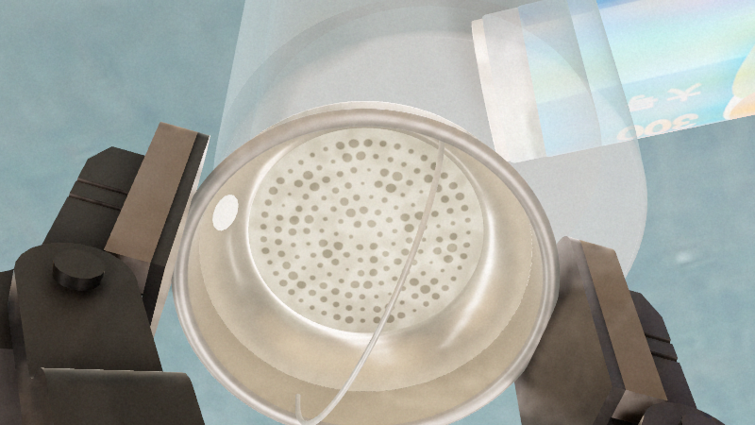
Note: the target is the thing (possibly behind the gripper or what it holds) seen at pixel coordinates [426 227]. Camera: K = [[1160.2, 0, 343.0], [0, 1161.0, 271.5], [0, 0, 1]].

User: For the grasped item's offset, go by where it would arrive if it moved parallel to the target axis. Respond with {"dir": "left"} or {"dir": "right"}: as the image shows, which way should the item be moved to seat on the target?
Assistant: {"dir": "right"}
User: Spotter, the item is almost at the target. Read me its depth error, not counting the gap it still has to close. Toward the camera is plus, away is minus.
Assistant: +5.5 mm
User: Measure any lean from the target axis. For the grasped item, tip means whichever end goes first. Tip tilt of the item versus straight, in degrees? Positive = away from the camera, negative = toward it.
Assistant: +8°
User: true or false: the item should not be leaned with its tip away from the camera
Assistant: true
